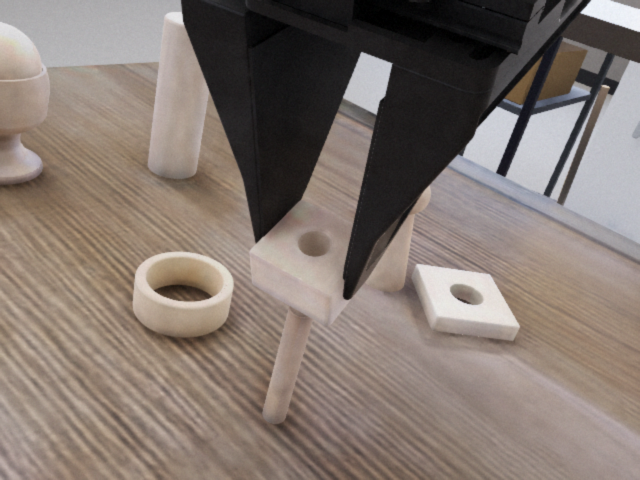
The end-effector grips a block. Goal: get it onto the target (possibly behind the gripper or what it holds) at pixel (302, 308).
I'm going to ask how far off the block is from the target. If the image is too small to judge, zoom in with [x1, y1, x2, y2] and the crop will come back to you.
[210, 180, 400, 370]
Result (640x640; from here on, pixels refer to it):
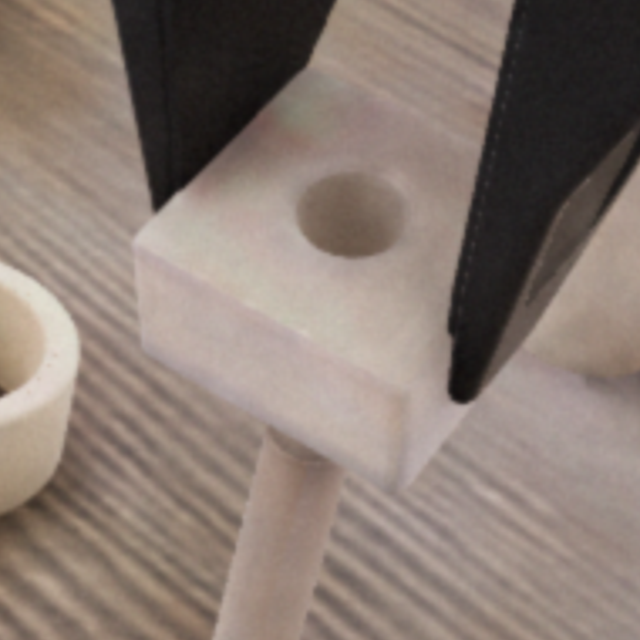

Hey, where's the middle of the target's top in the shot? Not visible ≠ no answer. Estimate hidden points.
(311, 434)

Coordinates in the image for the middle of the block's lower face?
(348, 323)

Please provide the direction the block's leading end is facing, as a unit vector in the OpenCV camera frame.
[-0.02, 0.67, 0.74]

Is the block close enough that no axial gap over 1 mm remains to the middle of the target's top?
no

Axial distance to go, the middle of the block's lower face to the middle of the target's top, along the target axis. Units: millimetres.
11.4 mm

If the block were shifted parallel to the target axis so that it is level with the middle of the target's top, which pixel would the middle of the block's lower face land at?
(323, 417)

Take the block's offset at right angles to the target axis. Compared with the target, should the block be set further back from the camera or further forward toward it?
Further forward

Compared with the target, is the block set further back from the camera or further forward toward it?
Further back

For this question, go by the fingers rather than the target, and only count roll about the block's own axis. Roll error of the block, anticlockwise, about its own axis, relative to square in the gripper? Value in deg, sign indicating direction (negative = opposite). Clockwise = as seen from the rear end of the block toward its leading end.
0

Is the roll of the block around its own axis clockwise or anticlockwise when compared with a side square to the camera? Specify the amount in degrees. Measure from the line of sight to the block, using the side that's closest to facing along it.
clockwise, 33°

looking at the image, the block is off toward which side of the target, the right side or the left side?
the right side

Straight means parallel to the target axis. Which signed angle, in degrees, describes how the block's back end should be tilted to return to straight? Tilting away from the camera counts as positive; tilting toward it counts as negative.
+19°
